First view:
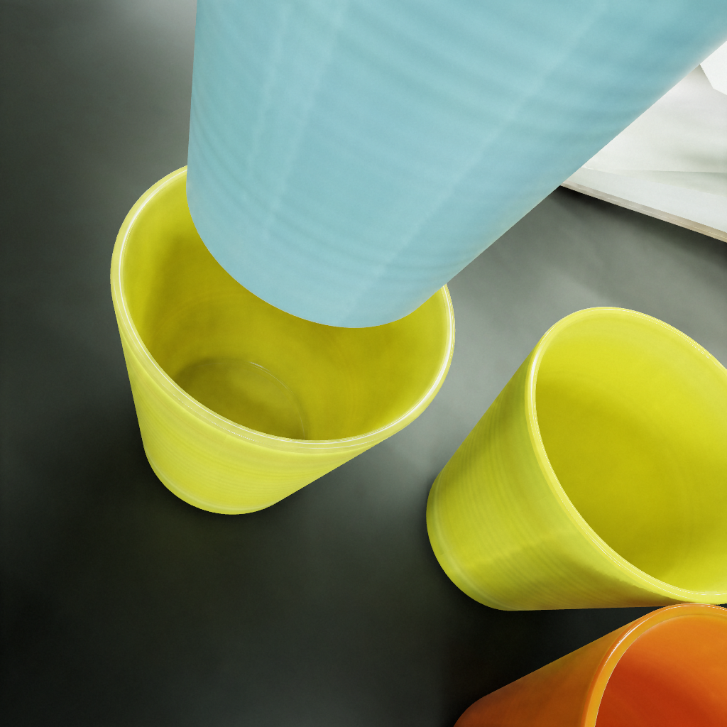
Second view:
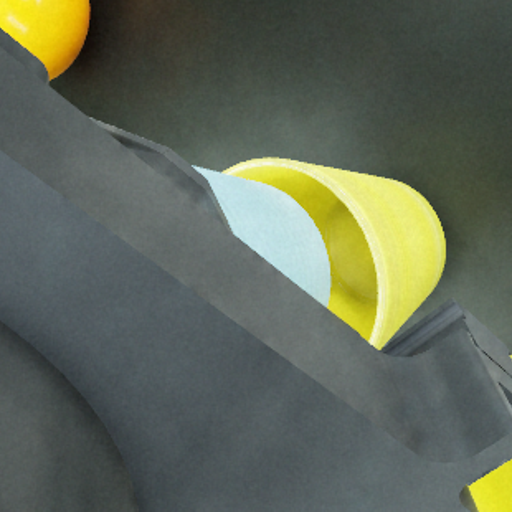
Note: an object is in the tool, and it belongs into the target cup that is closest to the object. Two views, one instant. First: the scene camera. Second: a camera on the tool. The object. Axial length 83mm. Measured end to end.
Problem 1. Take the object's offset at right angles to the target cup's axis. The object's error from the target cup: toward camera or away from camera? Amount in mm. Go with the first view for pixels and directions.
Away from camera, 5.5 mm.
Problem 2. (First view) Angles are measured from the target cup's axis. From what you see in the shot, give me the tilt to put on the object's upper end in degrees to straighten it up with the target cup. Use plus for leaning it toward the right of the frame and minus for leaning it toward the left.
-2°
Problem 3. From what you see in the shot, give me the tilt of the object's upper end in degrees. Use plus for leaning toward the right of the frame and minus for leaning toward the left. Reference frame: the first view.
2°
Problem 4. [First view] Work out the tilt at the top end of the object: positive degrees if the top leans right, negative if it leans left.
+2°
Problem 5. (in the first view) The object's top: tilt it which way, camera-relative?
Toward the camera.
